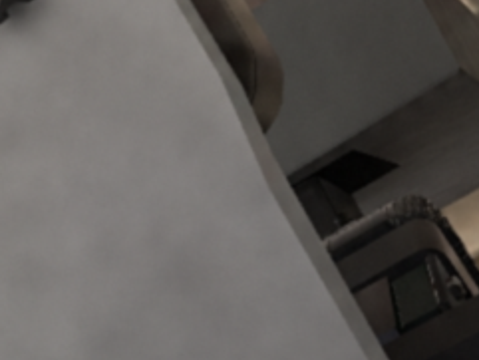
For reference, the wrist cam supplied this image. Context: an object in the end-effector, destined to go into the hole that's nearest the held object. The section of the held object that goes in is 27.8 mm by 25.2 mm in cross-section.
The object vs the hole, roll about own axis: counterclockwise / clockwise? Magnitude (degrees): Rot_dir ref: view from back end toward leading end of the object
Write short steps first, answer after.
Across its leading end, its midline runs from (236, 239) to (335, 184)
Matched to the hole, that would run from (239, 239) to (332, 183)
So it's rolled about 8° clockwise
Final answer: Clockwise, 8°
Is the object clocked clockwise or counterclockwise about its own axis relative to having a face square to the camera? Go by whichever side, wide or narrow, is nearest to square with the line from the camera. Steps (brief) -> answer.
Across its leading end, its midline runs from (236, 239) to (335, 184)
Square to the camera, that would run from (232, 237) to (337, 187)
So it's rolled about 14° counterclockwise
Final answer: Counterclockwise
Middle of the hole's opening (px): (326, 189)
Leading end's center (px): (284, 212)
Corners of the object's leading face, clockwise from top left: (210, 233), (316, 174), (352, 194), (258, 245)
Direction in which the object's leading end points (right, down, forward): [-0.40, -0.87, 0.27]
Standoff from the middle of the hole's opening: 0.1 mm
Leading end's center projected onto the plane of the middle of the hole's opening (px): (284, 212)
